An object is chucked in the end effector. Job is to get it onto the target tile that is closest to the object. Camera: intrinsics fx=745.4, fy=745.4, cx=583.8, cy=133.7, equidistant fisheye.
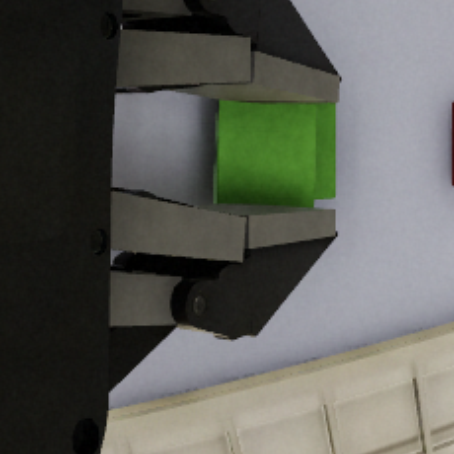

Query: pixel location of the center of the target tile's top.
[289, 150]

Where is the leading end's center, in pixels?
[263, 154]

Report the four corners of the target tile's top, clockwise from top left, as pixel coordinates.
[241, 98], [337, 99], [337, 199], [242, 204]

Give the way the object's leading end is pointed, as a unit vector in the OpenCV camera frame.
[-0.72, 0.03, 0.70]

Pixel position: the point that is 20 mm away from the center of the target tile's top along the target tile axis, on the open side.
[316, 156]

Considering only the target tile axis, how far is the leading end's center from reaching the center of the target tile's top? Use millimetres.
6 mm

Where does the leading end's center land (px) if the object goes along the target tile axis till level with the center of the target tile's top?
[257, 152]

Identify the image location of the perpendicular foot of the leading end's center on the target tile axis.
[296, 152]

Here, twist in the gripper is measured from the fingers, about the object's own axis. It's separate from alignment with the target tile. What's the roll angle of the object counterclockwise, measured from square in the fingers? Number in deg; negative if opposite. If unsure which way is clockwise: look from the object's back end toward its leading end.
0

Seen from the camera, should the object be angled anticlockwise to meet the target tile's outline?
Yes

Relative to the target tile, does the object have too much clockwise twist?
Yes.

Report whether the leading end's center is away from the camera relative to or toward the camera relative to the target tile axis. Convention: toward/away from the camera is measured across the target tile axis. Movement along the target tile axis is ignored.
toward

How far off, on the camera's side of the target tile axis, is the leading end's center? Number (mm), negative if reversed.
8
